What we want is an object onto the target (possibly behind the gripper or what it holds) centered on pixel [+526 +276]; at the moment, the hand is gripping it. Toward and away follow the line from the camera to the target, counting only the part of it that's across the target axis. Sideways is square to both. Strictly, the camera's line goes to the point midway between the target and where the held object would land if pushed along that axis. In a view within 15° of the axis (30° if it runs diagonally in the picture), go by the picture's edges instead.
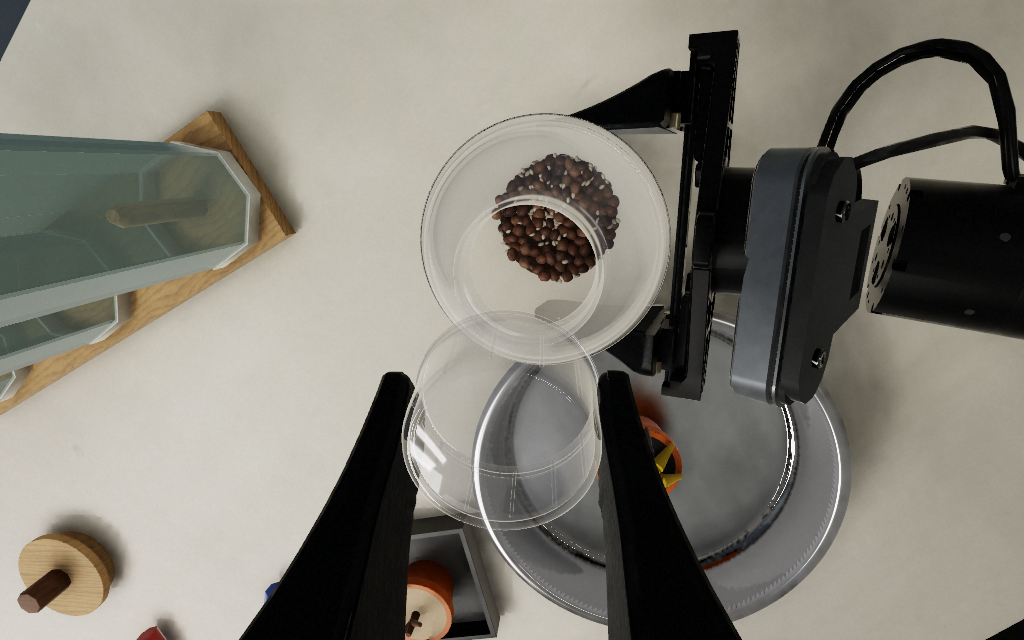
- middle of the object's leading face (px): (507, 395)
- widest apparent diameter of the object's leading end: 184 px
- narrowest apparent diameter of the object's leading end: 161 px
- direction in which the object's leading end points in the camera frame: [0.06, -0.37, 0.93]
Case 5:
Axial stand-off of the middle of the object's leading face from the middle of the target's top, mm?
Can't tell exactly when looking along the axis: roughly 3 to 18 mm. A side view would settle it.
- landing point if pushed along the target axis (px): (515, 372)
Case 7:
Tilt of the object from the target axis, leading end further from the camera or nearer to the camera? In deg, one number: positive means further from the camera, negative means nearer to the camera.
-4
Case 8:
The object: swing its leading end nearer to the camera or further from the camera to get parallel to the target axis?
further
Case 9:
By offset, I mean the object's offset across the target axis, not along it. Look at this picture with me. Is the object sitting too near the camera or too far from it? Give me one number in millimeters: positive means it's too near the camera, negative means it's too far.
-27.1 mm
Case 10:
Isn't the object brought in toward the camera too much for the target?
No
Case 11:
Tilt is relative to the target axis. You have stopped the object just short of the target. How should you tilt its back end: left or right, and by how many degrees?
Left, 6°
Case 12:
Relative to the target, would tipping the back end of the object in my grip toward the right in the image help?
No
